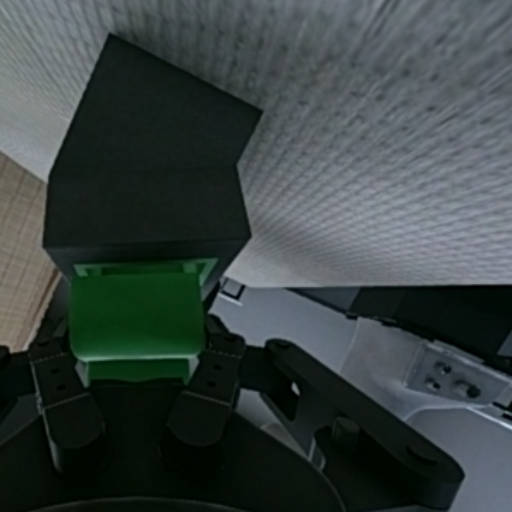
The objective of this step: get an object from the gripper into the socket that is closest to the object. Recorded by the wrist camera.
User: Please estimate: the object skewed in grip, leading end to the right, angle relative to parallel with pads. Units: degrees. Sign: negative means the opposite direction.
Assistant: 0
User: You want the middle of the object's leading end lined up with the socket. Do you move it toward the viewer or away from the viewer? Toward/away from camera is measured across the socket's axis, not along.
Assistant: Away
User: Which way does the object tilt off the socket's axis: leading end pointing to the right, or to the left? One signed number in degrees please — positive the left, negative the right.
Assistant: -1
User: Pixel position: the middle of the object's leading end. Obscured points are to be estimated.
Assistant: [135, 294]
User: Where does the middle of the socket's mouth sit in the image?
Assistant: [144, 286]
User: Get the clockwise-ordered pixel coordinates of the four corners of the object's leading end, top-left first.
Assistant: [69, 276], [199, 272], [181, 307], [92, 310]
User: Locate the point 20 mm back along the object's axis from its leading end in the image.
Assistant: [136, 327]
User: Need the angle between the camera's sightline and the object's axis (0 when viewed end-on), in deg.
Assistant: 71 deg
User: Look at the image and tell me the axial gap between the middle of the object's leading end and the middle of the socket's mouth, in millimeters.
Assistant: 8.2 mm
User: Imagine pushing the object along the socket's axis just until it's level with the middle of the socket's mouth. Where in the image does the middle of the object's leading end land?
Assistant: [135, 281]
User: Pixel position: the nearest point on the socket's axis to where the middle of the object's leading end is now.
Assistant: [145, 298]
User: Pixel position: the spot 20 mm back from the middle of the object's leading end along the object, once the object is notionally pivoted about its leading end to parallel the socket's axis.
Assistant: [137, 327]
